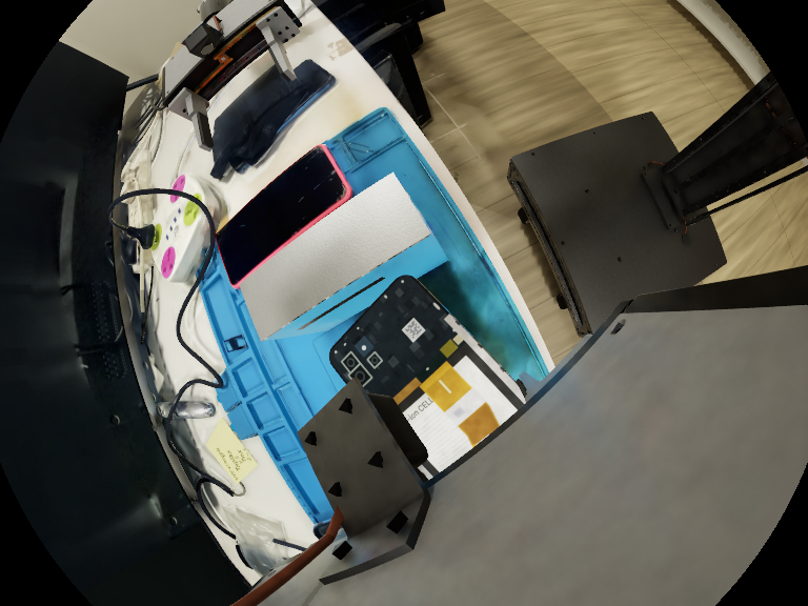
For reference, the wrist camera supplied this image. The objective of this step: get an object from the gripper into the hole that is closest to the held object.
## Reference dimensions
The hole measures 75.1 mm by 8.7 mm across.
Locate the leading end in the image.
[364, 314]
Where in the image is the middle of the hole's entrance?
[338, 305]
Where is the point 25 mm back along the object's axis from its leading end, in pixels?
[391, 345]
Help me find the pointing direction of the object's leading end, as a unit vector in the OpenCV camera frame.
[-0.65, -0.69, 0.31]
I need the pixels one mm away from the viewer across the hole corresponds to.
0.3
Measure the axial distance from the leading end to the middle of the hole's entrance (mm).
17.6
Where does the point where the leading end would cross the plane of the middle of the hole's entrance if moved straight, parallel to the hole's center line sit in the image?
[351, 289]
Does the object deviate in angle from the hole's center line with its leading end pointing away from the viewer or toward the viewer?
Away
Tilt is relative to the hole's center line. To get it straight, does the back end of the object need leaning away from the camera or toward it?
Away from the camera
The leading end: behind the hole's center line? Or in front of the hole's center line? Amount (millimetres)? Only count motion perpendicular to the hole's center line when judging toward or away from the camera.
Can't tell exactly from this view: probably between 30.0 mm in front and 16.0 mm in front. I'd look again from closer, or from another side.
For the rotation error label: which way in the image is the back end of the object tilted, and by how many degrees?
Right, 12°
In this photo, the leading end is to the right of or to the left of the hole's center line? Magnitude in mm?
12.4 mm right
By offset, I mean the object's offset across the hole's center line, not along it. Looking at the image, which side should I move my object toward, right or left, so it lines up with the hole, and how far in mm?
Left, 12.4 mm
